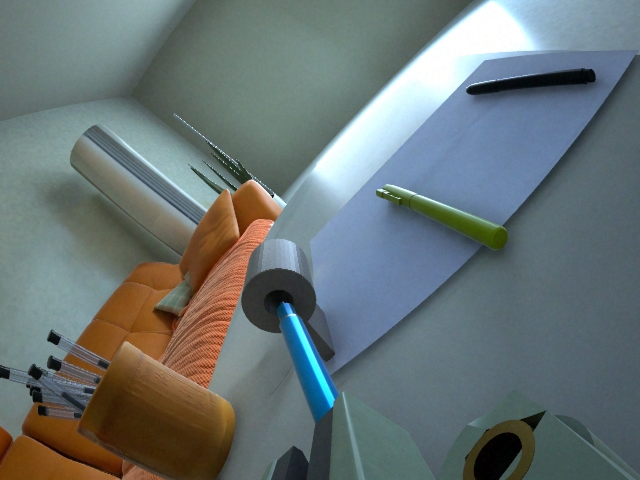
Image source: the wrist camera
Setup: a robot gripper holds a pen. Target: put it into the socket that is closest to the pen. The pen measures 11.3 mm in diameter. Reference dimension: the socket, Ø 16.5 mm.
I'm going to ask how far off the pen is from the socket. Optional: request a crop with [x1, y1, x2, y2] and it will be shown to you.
[240, 250, 340, 350]
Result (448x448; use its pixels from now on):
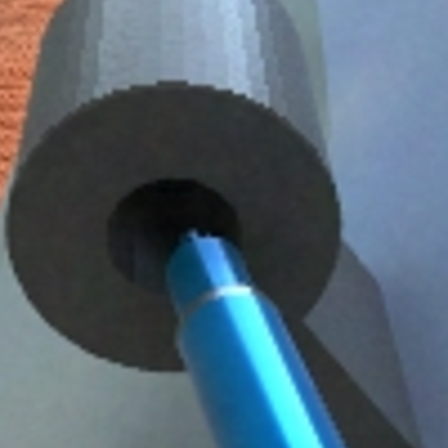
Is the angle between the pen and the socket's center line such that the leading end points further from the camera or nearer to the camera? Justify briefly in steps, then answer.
Leading end at [190, 236]
30 mm back along its center line: [242, 365]
If it were straight, that would be at [197, 384]
The difference has a component of 15.0 px nearer to the camera
At about 7.93 px/mm, that's 15.0 / 7.93 = 1.9 mm
Its rear end leans asin(1.9 / 30) = 4° that way, so its leading end points further from the camera
=> Further
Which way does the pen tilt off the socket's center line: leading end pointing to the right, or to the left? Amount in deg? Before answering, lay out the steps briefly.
Leading end at [190, 236]
30 mm back along its center line: [242, 365]
If it were straight, that would be at [197, 384]
The difference has a component of 45.8 px to the right
At about 9.9 px/mm, that's 45.8 / 9.9 = 4.6 mm
Its rear end leans asin(4.6 / 30) = 9° that way, so its leading end points to the left
=> 9° left
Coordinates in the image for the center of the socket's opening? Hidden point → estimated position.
[174, 238]
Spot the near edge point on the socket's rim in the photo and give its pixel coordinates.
[171, 177]
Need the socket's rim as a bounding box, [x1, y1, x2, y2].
[105, 178, 242, 296]
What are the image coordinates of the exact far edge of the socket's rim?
[176, 297]
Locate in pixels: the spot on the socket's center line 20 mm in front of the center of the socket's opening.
[176, 331]
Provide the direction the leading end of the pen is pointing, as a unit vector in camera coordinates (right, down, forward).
[-0.28, -0.26, 0.92]
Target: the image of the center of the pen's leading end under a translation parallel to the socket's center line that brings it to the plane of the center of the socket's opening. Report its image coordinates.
[190, 233]
